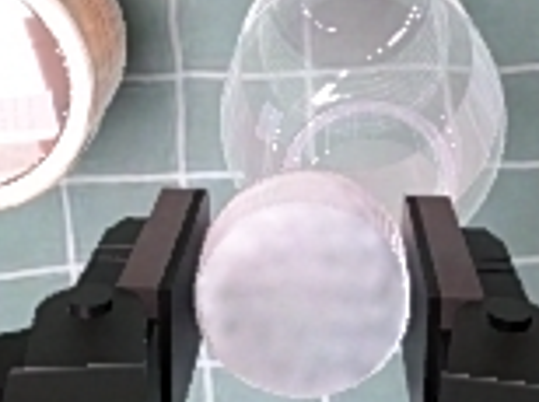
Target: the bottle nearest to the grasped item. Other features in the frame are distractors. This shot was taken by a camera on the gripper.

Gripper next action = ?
Move the grasped item 10.8 mm to the right and 1.7 mm toward the viewer. Then push it straight on.
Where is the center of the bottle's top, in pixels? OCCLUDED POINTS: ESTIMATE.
x=371, y=214
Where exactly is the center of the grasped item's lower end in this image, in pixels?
x=303, y=262
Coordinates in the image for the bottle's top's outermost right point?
x=452, y=212
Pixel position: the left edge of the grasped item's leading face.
x=202, y=264
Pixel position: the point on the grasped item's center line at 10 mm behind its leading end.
x=302, y=293
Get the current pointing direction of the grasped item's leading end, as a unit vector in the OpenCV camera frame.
[0.02, -0.26, 0.97]
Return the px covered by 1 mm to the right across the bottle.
6.2
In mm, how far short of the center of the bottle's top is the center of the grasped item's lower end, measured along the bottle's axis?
14.3 mm
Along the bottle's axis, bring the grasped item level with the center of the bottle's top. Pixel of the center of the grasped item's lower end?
x=305, y=225
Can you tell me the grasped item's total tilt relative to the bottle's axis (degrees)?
1
